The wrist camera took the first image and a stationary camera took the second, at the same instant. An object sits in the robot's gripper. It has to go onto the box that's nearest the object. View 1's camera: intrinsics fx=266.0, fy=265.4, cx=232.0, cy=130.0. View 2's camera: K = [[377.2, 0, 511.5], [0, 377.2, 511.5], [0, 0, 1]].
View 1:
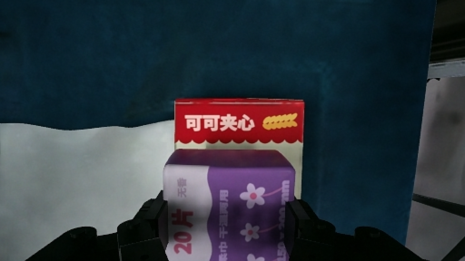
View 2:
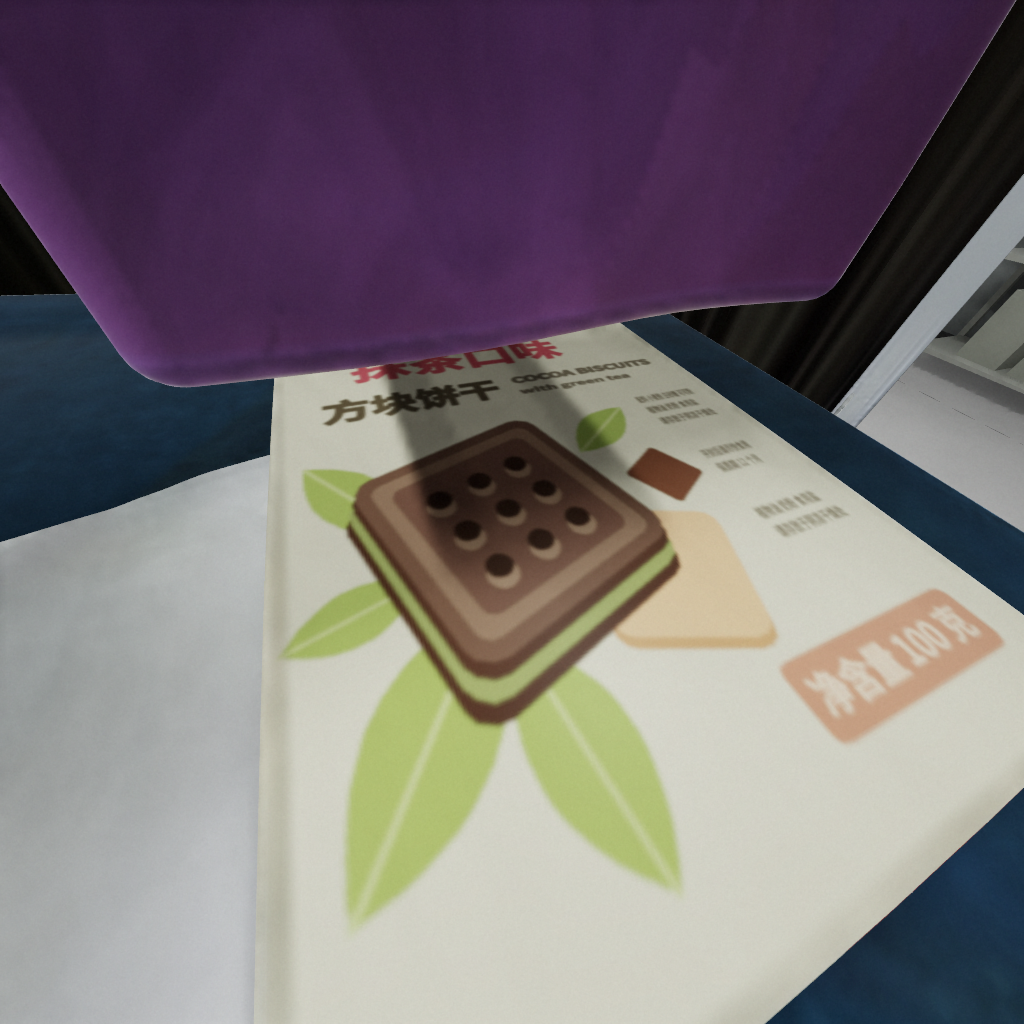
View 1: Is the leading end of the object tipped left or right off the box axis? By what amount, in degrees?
1° right
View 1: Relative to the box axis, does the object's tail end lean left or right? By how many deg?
1° left
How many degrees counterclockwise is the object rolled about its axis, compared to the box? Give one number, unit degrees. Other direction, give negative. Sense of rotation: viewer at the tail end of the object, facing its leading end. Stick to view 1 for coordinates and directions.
0
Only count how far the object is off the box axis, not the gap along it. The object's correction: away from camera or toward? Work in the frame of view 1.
Away from the camera.
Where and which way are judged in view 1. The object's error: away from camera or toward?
Toward the camera.
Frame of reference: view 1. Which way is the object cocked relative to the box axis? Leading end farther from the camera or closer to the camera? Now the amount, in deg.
1° farther
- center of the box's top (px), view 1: [239, 196]
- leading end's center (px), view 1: [225, 203]
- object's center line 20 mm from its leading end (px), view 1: [224, 217]
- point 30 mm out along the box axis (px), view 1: [242, 214]
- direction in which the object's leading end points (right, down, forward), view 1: [-0.02, -0.14, 0.99]
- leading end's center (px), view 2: [473, 242]
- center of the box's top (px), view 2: [537, 422]
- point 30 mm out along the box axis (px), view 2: [562, 251]
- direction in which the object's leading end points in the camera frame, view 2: [-0.05, 0.68, 0.73]
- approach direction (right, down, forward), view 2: [-0.07, 0.68, 0.73]
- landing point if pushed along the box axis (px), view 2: [473, 412]
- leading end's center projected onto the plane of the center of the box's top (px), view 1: [224, 187]
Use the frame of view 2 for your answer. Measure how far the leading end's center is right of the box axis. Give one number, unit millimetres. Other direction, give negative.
-13.3
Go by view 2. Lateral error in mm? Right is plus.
-13.3 mm
